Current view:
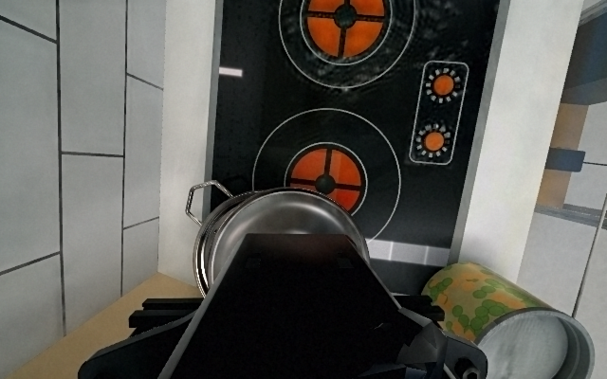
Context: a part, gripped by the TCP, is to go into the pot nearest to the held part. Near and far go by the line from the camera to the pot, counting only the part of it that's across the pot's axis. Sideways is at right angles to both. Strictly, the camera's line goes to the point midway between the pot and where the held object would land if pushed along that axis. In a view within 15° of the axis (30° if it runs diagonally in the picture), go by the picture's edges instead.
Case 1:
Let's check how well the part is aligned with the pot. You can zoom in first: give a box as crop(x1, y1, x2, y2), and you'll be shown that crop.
crop(160, 49, 490, 379)
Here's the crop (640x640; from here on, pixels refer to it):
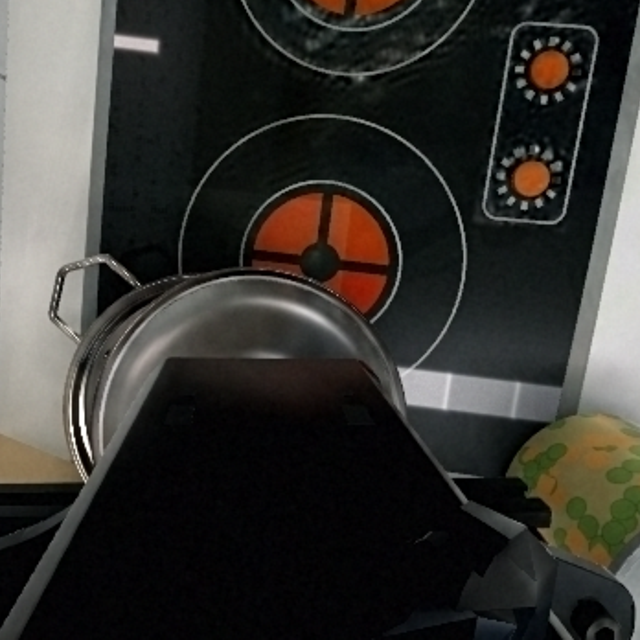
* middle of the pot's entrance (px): [207, 423]
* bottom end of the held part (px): [252, 423]
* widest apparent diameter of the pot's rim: 282 px
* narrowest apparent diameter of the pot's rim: 261 px
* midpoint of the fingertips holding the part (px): [252, 415]
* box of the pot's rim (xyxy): [70, 283, 348, 551]
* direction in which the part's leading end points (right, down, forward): [-0.06, 0.08, 0.99]
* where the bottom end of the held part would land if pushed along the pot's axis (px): [258, 399]
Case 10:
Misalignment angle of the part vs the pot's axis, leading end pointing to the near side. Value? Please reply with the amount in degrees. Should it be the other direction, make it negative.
-13.8
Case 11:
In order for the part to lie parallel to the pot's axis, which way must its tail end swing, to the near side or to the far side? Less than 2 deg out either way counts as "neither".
far side
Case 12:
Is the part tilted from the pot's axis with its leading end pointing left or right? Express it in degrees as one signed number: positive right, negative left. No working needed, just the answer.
-2.9
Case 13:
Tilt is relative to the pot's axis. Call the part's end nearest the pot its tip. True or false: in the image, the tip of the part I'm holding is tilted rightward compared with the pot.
False
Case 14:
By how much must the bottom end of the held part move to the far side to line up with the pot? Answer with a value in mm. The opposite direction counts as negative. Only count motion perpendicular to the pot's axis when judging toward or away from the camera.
+14.3
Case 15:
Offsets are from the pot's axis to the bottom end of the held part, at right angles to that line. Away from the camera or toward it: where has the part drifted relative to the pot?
Toward it
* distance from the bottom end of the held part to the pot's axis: 19.2 mm
